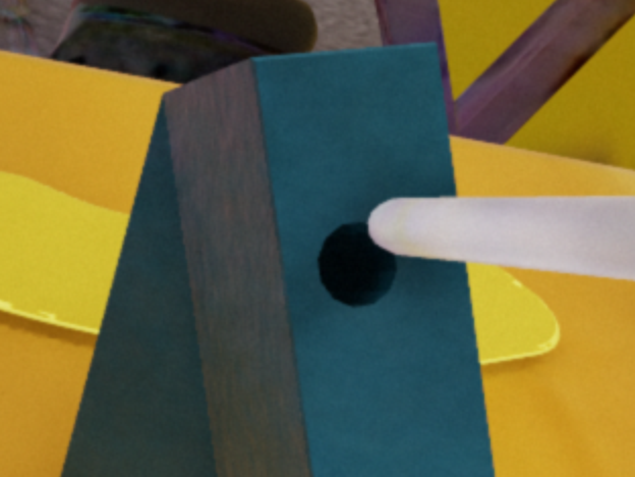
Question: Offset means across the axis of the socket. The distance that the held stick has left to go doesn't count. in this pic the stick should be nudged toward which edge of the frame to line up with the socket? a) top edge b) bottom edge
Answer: b
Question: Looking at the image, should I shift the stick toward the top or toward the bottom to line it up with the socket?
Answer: Shift it toward the bottom of the image.
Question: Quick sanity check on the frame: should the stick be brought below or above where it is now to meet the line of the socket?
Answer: Below
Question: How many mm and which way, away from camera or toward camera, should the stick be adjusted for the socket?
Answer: 2.6 mm toward the camera.
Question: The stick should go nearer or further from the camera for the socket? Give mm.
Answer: Nearer, 2.6 mm.
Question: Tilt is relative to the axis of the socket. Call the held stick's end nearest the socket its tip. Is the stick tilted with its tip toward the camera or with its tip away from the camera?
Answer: It's tilted 2.0° with its tip toward the camera.
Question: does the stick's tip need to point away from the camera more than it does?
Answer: yes
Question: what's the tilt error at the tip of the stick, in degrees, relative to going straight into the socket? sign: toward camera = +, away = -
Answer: +2.0°
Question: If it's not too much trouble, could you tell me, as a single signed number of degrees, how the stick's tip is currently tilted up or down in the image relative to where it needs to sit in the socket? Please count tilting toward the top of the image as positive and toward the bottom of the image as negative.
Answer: +4.1°
